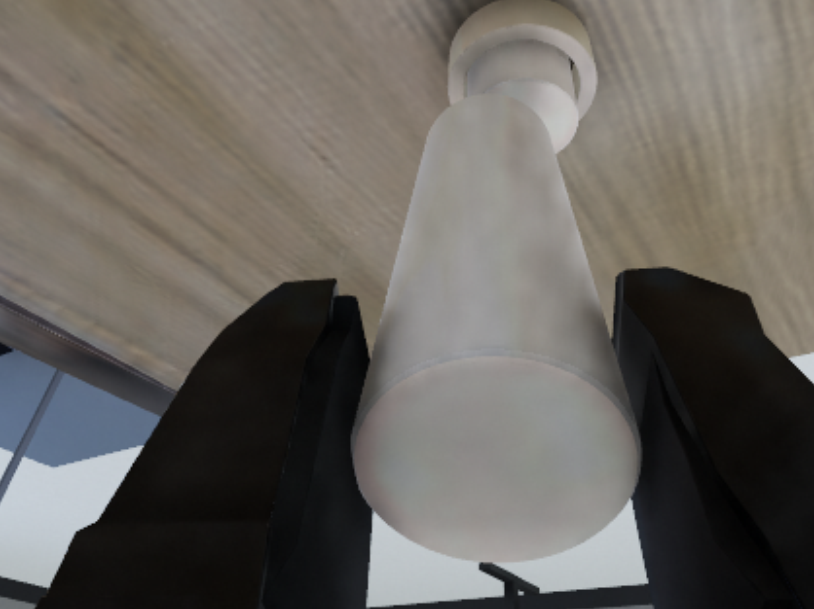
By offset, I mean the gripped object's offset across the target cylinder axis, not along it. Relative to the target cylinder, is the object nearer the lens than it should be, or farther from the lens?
Nearer
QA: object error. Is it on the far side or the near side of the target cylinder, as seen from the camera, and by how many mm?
Near side, 7 mm
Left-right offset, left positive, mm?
9 mm
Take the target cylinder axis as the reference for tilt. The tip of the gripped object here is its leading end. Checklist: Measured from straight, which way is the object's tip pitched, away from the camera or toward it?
The tip is pitched 22° away from the camera.
